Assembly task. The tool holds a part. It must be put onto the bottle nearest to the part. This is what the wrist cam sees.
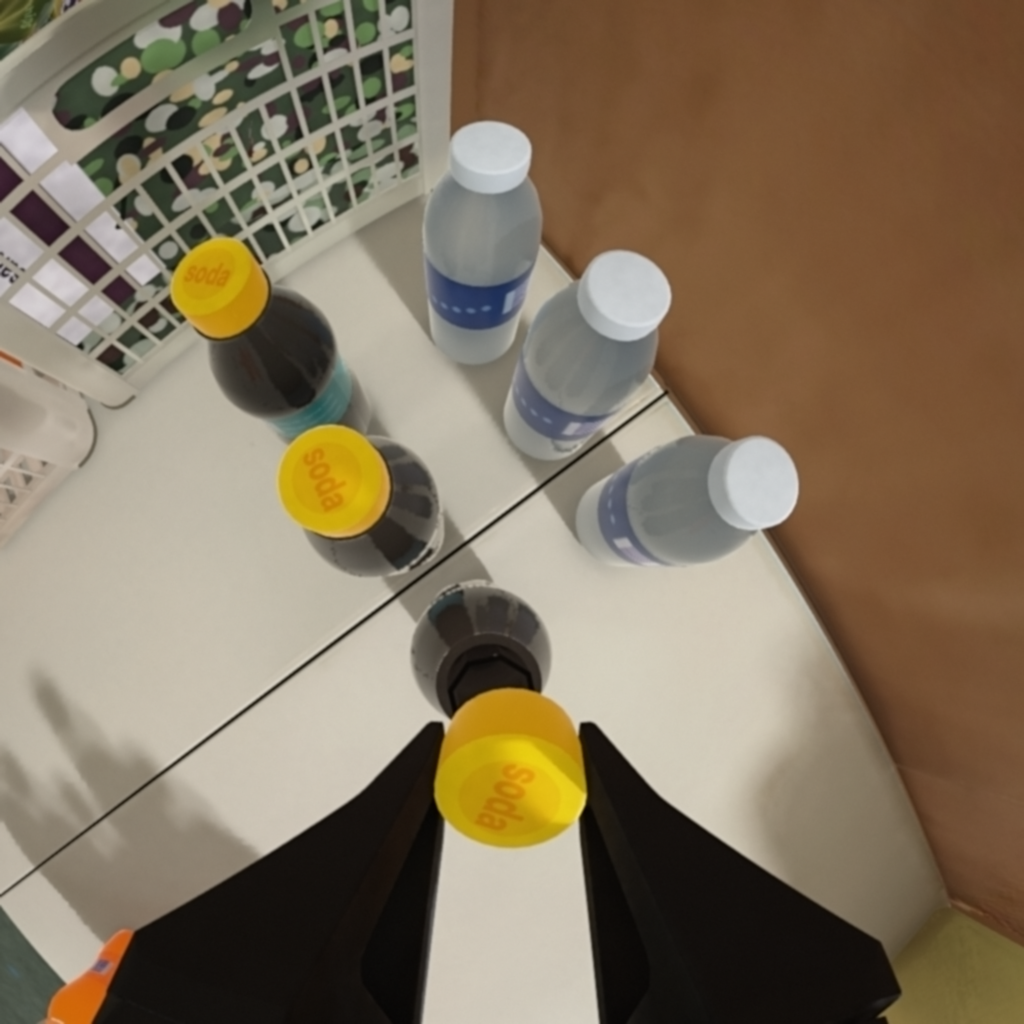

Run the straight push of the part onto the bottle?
Not yet. Tilt the part's tail end 10 deg right and 11 deg to the near side, pivoting on its leading end. Shift the part 1 mm left and 5 mm to the near side. Then slide it straight on.

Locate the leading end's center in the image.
(511,745)

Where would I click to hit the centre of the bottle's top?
(492,698)

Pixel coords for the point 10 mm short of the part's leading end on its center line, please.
(510,772)

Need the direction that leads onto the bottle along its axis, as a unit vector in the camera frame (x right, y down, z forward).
[-0.10, 0.10, 0.99]

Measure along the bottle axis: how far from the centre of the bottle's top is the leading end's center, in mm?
Can't tell exactly when looking along the axis: about 19 to 34 mm. A side view would settle it.

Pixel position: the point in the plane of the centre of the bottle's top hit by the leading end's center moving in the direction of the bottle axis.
(501,714)

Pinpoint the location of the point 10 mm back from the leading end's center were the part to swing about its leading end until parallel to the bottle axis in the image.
(517,762)

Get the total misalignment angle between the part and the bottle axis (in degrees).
15 deg
